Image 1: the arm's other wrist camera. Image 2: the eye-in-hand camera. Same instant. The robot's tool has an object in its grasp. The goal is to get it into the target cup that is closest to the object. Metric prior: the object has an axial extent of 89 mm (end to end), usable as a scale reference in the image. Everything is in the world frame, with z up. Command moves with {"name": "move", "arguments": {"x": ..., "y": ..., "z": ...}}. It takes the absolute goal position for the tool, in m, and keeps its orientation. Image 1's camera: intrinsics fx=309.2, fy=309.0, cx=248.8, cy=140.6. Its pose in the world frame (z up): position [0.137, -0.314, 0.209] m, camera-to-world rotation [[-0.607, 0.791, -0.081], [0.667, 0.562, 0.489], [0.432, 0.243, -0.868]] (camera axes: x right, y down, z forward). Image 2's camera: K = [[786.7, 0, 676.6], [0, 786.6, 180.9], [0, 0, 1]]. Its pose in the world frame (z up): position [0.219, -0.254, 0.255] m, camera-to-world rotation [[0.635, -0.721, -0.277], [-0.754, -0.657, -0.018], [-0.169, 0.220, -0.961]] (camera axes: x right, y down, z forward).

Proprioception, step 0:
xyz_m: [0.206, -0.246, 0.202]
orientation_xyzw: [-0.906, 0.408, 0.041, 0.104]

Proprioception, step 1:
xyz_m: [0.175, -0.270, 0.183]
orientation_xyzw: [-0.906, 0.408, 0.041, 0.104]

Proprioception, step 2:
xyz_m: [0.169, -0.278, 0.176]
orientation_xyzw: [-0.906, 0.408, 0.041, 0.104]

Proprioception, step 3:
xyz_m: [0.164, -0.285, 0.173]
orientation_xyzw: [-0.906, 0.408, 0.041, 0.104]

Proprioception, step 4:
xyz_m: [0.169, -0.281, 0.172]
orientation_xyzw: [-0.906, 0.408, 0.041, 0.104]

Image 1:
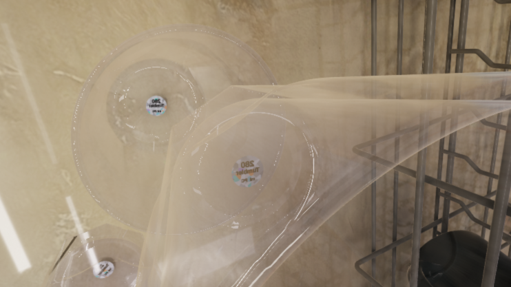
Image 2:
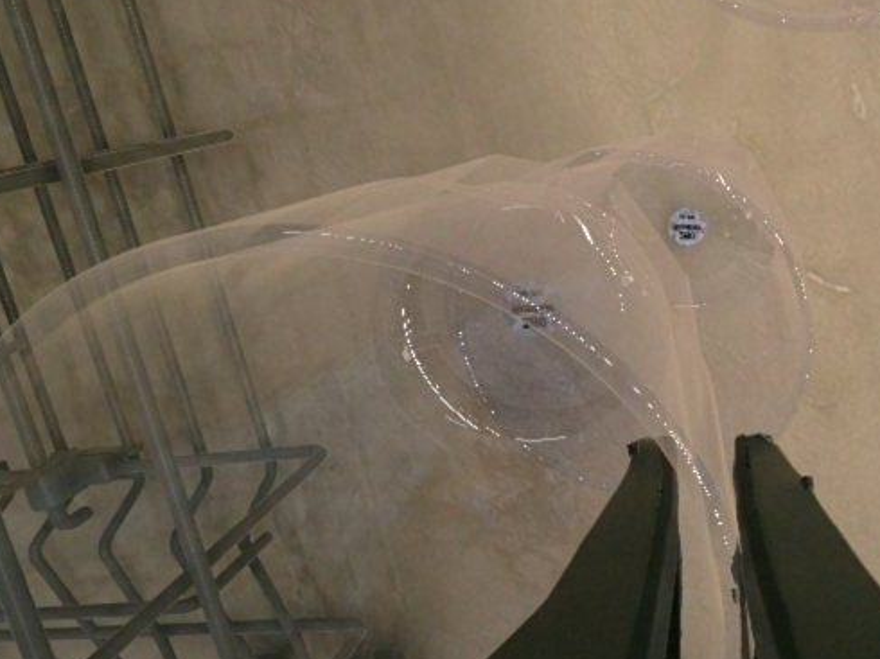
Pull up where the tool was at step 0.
[0.206, -0.246, 0.202]

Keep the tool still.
{"name": "move", "arguments": {"x": 0.169, "y": -0.281, "z": 0.172}}

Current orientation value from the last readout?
[-0.906, 0.408, 0.041, 0.104]

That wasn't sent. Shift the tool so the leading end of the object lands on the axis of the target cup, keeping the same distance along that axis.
{"name": "move", "arguments": {"x": 0.171, "y": -0.300, "z": 0.172}}
